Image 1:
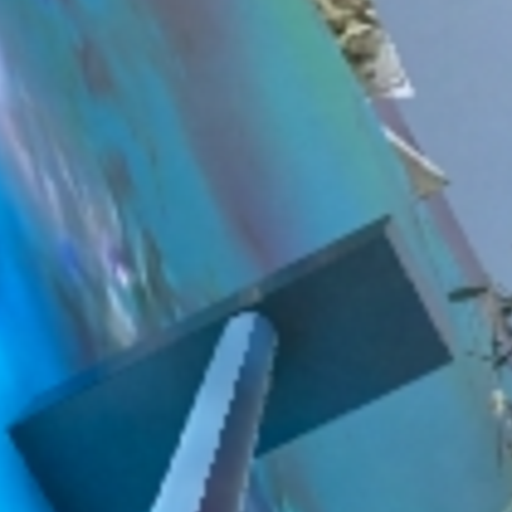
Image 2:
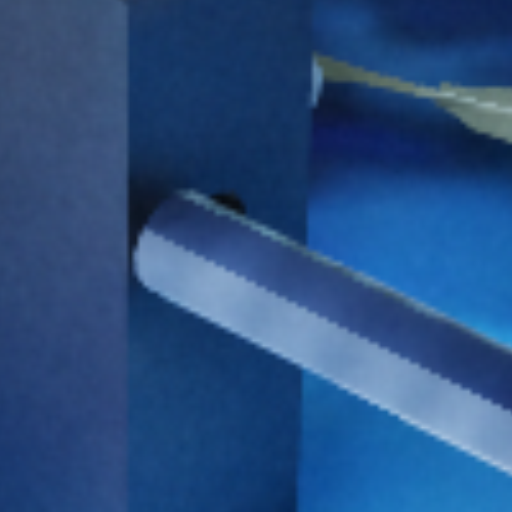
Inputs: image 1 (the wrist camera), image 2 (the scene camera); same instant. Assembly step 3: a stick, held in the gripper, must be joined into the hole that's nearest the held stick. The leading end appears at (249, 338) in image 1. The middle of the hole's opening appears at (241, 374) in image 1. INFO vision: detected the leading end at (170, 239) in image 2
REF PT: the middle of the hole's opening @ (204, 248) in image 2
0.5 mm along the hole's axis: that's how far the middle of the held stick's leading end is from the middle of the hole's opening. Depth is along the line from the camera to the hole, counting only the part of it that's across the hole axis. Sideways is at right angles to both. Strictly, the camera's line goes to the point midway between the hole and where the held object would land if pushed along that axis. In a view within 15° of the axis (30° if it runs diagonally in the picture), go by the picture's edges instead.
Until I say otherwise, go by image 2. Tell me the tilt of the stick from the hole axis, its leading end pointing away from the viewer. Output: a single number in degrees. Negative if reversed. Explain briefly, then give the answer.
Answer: If it were straight, the stick would be seen about 60° from end-on
It's seen about 56° from end-on
Its back end leans 60 - 56 = 4° toward the viewer, so its leading end points away from the viewer
So: 4
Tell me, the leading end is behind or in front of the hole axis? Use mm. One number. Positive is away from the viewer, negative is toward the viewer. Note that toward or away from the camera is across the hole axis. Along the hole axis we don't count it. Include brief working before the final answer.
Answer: Image 2: leading end at (170, 239), hole at (204, 248)
Image 1: leading end at (249, 338), hole at (241, 374)
Let g be the gap along the axis, d the offset away from image 2's camera, and s the offset downward in image 2
s ≈ 1.0 mm
In image 2 it looks -3.3 mm out along the axis: 0.87 g + 0.49 d = -3.3
In image 1 it looks -6.9 mm out along the axis: 0.32 g + 0.94 d + 0.1 s = -6.9
Solving: g = 0.5 mm, d = -7.6 mm
So: -7.6
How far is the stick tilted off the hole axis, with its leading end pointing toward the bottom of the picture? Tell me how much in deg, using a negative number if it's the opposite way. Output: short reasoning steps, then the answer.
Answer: Leading end at (170, 239)
30 mm back along its center line: (406, 357)
If it were straight, that would be at (407, 378)
The difference has a component of 17.6 px toward the top of the picture
At about 10.57 px/mm, that's 17.6 / 10.57 = 1.7 mm
Its back end leans asin(1.7 / 30) = 3° that way, so its leading end points toward the bottom of the picture
So: 3
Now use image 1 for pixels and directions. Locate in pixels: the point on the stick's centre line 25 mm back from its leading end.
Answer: (240, 369)
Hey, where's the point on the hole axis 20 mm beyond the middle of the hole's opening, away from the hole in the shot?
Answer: (225, 406)
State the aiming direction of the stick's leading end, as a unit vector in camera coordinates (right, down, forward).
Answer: [-0.05, -0.16, 0.99]
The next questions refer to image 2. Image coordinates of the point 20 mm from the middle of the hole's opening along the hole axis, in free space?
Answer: (358, 338)
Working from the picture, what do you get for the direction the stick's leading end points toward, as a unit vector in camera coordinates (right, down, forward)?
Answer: [-0.76, -0.34, 0.55]
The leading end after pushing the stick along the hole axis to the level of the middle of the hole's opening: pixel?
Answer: (166, 237)
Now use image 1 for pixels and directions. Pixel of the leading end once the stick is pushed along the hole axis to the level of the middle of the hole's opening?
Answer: (250, 337)
